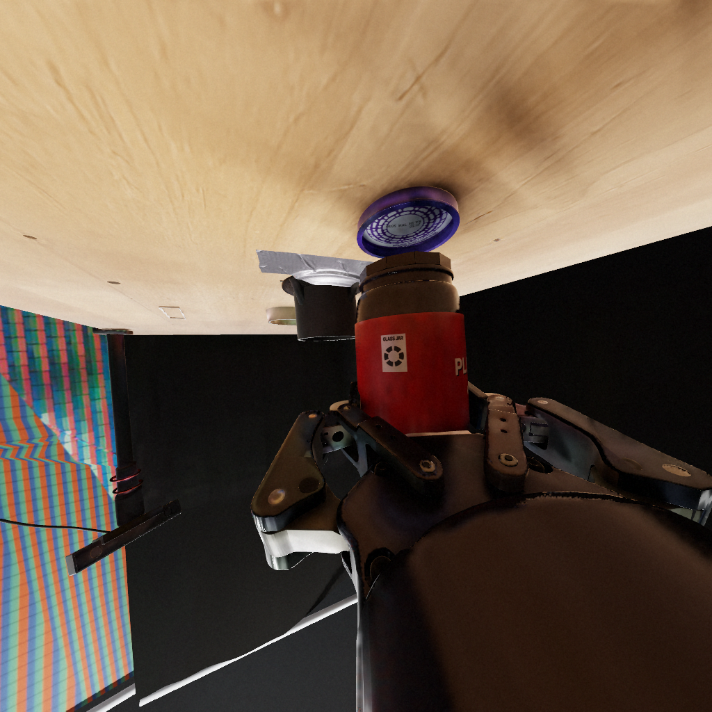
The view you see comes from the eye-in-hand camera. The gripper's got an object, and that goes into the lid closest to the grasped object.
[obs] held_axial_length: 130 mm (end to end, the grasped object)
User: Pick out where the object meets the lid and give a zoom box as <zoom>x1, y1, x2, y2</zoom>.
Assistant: <zoom>210, 190, 610, 590</zoom>
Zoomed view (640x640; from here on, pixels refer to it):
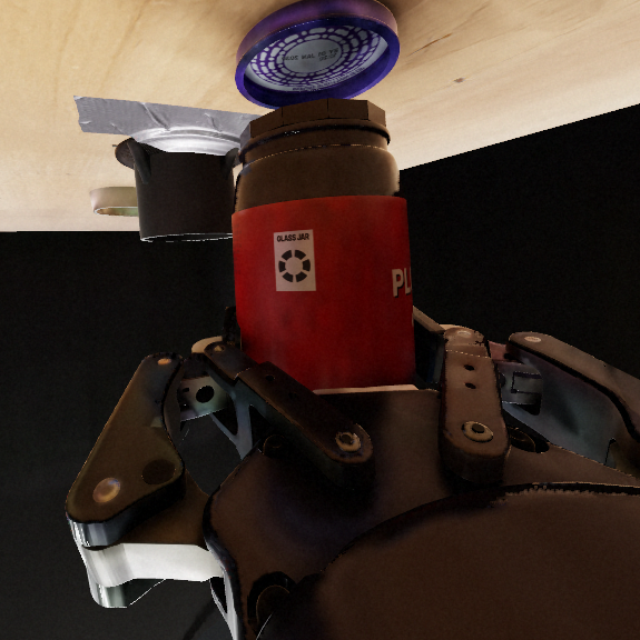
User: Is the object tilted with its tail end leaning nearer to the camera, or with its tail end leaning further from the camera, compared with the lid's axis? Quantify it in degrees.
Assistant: 0°
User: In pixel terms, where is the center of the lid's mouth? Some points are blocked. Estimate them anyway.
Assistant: (312, 74)
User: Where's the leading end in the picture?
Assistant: (309, 129)
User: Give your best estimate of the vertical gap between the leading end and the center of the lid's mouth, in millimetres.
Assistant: 22.9
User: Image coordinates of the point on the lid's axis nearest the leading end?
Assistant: (315, 128)
